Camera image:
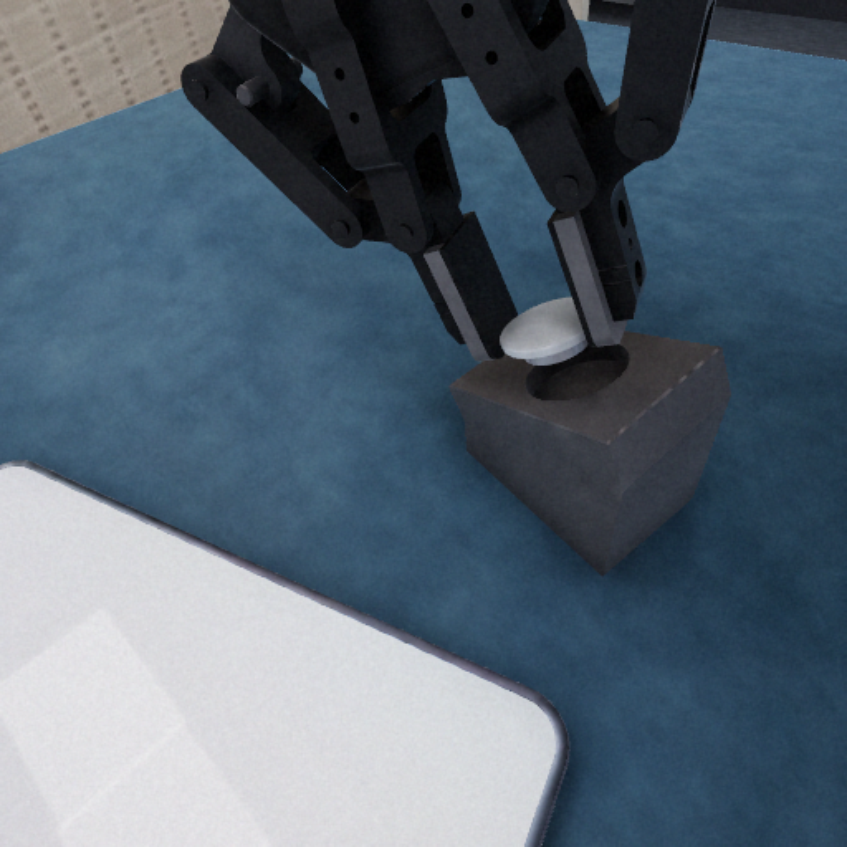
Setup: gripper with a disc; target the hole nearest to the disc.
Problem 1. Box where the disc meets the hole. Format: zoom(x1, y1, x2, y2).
zoom(480, 230, 710, 460)
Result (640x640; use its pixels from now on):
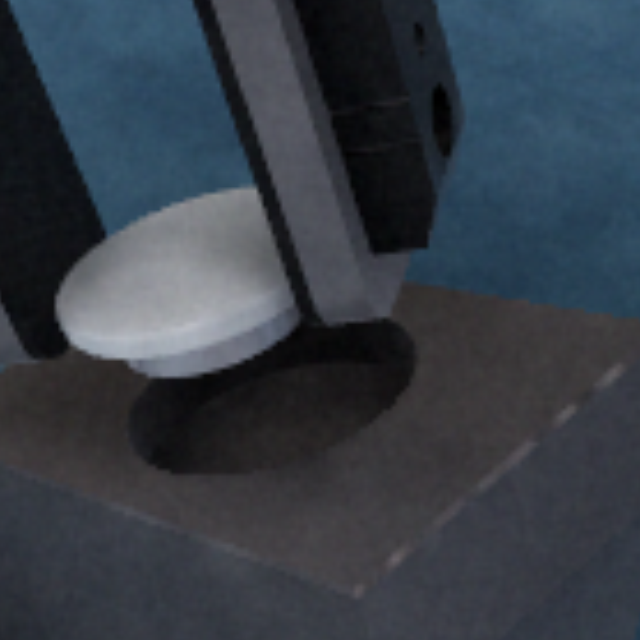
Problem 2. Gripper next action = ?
Move the disc 3.0 mm to the right and 1.2 mm away from the viewer. Then guide it straight in.
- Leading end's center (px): (214, 326)
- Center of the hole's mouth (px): (267, 389)
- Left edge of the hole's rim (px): (127, 436)
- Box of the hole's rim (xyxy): [126, 309, 416, 475]
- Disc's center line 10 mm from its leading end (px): (185, 240)
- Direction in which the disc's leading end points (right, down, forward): [0.39, 0.80, 0.46]
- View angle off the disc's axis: 64.4°
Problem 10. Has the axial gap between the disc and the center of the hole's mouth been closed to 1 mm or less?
No
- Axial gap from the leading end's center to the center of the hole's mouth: 9.7 mm
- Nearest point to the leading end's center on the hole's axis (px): (241, 311)
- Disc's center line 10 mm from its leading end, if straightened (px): (185, 241)
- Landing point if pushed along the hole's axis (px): (241, 403)
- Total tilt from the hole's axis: 1.4°
